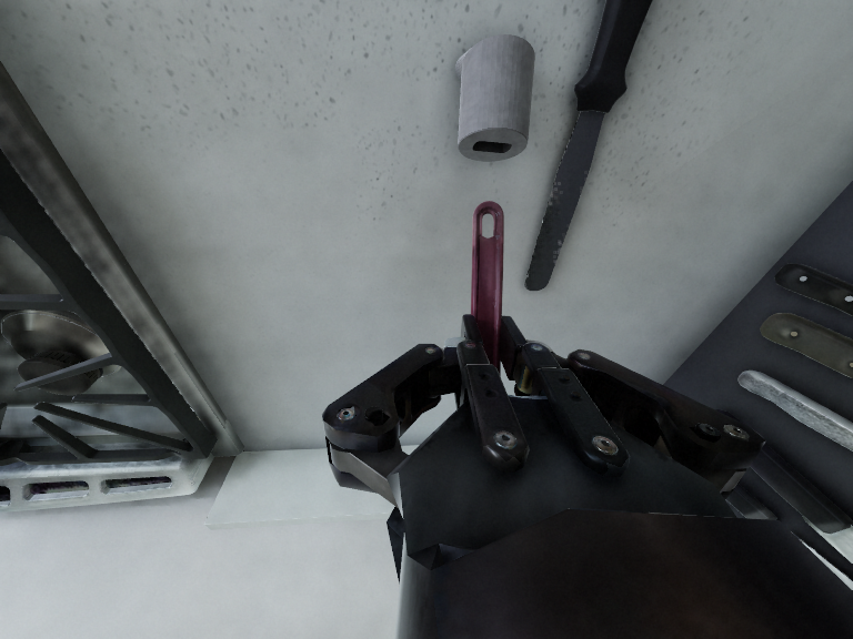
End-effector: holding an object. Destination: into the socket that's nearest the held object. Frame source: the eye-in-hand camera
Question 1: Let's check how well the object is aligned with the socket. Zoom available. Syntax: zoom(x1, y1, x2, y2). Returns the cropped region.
zoom(360, 130, 580, 350)
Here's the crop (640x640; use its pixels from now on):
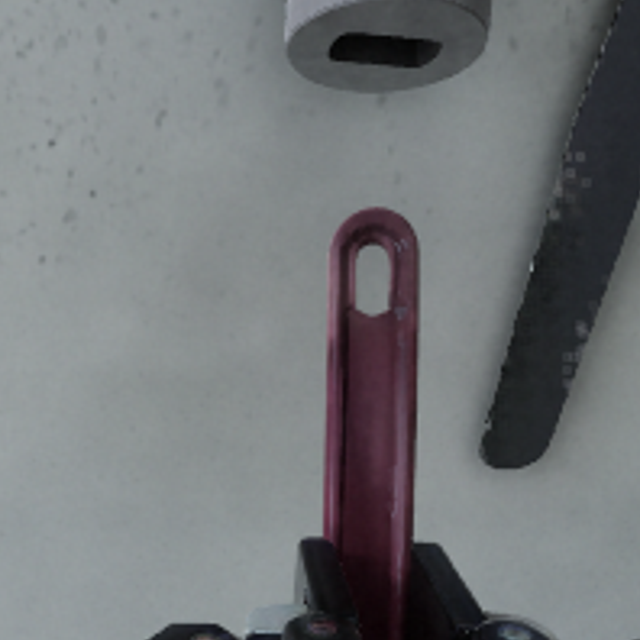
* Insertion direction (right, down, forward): [0.04, -0.99, -0.14]
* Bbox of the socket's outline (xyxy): [328, 32, 441, 67]
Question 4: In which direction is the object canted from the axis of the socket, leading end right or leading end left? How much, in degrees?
Left, 3.1 deg
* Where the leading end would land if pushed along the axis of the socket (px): (384, 50)
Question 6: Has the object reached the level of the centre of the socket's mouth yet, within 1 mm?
No
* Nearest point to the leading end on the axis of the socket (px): (373, 212)
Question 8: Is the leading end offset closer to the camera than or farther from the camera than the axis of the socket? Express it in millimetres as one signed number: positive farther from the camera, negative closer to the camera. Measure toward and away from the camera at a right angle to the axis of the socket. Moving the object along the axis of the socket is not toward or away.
0
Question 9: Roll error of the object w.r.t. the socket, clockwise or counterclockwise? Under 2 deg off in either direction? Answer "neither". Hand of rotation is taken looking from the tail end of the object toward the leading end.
Counterclockwise
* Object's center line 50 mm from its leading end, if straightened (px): (358, 440)
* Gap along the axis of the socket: 33 mm
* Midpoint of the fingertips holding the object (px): (362, 583)
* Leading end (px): (373, 212)
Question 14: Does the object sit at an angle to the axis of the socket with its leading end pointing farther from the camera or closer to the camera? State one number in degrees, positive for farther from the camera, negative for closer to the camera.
16.3
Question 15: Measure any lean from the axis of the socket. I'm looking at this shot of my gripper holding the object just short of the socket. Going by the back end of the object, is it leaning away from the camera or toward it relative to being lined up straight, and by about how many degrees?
Toward the camera, 16.3°
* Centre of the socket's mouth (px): (384, 51)
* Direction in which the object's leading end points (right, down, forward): [0.04, -0.99, 0.15]
